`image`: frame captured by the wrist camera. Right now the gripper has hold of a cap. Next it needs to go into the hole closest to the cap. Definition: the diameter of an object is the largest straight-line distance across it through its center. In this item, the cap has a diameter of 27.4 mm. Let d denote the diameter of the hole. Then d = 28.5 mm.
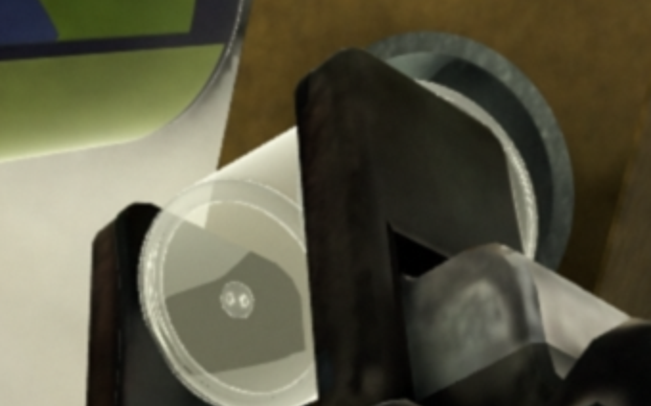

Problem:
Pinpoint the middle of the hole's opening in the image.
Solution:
[428, 187]
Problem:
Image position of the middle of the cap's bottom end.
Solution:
[415, 210]
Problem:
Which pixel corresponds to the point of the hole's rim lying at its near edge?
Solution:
[547, 154]
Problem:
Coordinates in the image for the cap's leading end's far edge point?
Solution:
[307, 239]
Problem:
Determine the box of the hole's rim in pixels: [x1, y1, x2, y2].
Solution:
[313, 52, 553, 321]
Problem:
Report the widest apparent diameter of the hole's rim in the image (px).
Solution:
271 px
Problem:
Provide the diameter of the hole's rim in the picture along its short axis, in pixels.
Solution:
237 px
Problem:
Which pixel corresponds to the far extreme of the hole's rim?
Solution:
[318, 217]
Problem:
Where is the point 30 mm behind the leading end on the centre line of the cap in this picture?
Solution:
[254, 290]
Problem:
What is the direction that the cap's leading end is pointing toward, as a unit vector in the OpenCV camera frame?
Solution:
[0.46, -0.16, 0.87]
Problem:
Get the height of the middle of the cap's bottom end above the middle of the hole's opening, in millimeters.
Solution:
5 mm
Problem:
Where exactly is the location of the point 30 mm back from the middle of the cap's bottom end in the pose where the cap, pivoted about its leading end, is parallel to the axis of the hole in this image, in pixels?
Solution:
[250, 257]
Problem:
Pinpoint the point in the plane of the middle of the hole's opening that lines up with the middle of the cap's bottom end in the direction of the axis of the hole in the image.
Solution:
[436, 204]
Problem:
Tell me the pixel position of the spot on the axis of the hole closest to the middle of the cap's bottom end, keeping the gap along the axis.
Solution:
[407, 193]
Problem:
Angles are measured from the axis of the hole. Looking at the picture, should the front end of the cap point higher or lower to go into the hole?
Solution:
lower
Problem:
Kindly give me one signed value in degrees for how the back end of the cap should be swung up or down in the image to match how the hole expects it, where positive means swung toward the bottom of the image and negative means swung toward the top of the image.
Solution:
-6°
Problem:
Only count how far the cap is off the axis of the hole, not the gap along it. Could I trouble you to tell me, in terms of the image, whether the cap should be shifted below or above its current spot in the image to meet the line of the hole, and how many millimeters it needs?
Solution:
Above, 2 mm
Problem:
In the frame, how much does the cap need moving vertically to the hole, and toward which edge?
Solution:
2 mm, toward the top edge
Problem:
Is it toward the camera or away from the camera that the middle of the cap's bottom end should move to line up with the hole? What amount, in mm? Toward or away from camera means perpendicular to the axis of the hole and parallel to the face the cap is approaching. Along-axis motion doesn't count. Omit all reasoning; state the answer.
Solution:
0 mm
